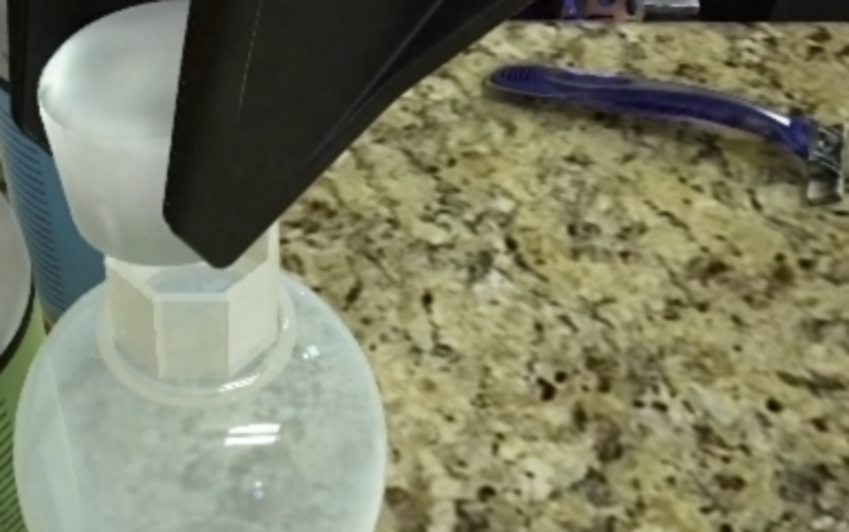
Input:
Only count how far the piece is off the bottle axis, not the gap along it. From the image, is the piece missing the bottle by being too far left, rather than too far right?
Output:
Yes
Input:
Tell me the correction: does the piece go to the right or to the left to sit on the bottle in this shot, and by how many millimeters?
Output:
To the right, 1.0 millimeters
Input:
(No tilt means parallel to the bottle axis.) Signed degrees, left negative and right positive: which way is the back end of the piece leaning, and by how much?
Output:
-8°
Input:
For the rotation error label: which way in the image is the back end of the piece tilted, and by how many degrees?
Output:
Left, 8°
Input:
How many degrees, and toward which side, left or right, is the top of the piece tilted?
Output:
8 degrees, left
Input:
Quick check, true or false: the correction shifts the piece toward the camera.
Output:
True
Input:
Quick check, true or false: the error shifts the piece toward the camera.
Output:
False
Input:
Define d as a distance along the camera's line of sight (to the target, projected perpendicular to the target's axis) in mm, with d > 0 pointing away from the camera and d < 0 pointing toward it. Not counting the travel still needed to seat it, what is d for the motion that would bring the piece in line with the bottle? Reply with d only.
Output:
-4.3
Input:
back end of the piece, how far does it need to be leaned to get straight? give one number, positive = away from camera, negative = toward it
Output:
-4°
